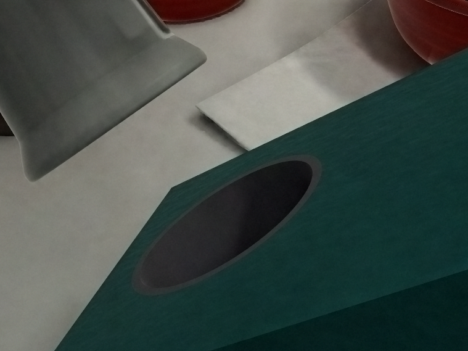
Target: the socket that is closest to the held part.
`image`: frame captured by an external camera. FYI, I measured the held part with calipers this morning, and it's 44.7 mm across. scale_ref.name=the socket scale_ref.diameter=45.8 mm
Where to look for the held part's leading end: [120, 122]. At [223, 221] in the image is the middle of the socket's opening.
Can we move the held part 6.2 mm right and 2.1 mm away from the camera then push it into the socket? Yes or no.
No. Swing the held part's rear end 8 degrees toward the camera, pivoting on its leading end. Then make that move, and slide it straight in.
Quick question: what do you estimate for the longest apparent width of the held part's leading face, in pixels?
216
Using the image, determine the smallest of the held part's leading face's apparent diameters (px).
1
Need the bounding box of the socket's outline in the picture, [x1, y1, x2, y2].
[140, 160, 312, 288]
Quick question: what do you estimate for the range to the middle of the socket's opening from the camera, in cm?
17.9 cm
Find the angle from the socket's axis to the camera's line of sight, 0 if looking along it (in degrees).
72
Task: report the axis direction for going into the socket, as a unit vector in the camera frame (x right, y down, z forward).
[0.53, 0.75, 0.40]
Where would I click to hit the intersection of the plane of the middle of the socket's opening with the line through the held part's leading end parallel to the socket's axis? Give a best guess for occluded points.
[202, 239]
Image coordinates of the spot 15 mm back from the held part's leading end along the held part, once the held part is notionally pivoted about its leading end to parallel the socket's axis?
[75, 59]
